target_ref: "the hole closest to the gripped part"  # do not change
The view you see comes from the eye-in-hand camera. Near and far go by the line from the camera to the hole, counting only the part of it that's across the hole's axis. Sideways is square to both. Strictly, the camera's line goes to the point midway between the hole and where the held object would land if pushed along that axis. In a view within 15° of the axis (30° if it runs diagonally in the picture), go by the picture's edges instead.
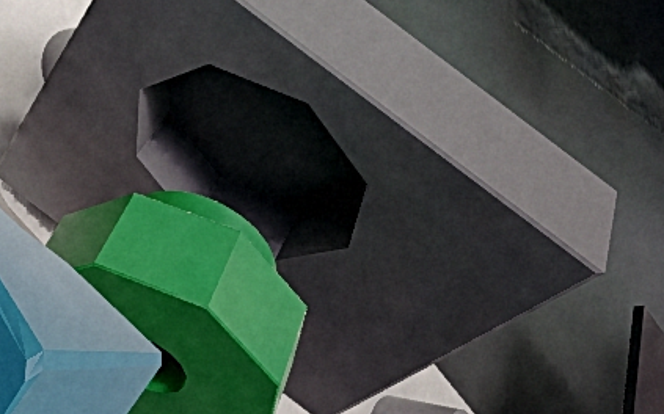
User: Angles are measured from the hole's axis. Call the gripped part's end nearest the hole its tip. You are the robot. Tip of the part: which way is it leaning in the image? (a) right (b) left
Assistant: b
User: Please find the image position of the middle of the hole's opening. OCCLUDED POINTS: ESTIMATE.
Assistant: (243,168)
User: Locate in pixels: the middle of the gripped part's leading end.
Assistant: (199,247)
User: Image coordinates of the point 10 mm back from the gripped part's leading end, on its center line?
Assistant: (177,294)
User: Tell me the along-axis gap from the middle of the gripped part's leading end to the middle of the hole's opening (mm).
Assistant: 19.8
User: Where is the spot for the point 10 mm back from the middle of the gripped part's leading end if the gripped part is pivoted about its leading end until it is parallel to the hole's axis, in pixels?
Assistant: (172,293)
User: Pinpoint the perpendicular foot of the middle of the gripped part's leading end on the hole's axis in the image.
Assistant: (196,247)
